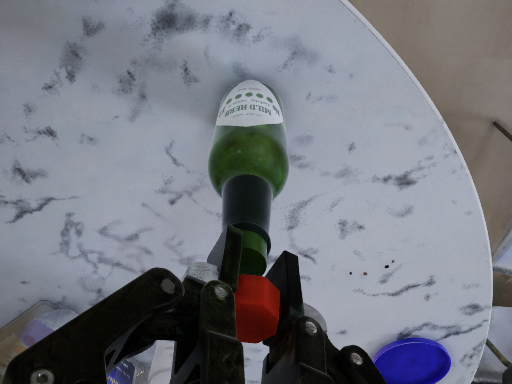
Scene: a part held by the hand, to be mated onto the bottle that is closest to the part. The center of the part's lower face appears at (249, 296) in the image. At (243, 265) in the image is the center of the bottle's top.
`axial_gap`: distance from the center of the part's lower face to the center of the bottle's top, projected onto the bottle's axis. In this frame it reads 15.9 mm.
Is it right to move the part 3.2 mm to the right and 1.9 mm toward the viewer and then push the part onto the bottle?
No. That move goes the wrong way. Move the part 3.2 mm to the left and 1.9 mm toward the viewer. Then guide it straight on.
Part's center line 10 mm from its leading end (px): (248, 315)
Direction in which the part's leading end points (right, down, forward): [0.03, -0.53, 0.84]
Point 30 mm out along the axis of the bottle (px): (240, 320)
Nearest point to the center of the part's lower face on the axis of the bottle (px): (242, 292)
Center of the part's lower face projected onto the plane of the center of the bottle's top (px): (250, 269)
